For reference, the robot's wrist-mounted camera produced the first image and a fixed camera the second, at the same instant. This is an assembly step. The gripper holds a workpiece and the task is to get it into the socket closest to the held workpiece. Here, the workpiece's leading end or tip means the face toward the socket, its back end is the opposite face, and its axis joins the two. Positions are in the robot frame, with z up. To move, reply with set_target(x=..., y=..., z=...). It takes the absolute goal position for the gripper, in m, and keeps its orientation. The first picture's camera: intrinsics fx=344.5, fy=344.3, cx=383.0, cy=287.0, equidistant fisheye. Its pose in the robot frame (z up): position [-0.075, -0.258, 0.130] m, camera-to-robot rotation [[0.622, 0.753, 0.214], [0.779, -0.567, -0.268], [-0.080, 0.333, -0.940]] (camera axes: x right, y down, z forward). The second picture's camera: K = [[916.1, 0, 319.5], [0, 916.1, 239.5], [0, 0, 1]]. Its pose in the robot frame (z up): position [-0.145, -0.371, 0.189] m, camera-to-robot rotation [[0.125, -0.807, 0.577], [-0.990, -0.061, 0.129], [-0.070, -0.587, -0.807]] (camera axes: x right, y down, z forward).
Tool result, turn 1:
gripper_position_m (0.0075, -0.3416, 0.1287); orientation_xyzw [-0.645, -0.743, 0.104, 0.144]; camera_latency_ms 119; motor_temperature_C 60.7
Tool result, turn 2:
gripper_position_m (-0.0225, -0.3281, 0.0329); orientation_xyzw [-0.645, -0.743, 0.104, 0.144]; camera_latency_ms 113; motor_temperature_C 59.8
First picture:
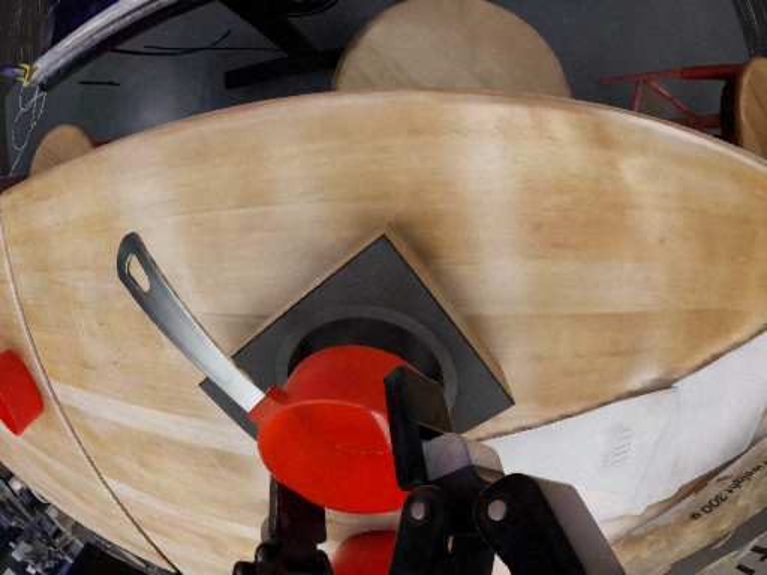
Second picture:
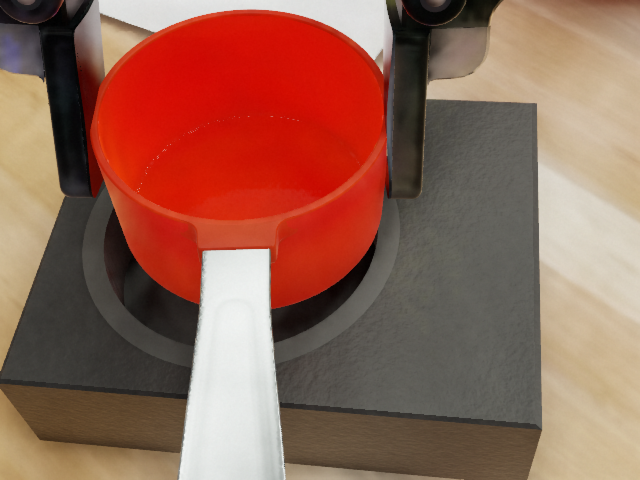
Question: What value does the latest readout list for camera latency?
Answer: 113 ms
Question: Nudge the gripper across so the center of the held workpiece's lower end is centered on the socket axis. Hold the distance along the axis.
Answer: set_target(x=-0.0253, y=-0.3248, z=0.0329)
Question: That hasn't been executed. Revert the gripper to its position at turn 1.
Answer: set_target(x=0.0075, y=-0.3416, z=0.1287)
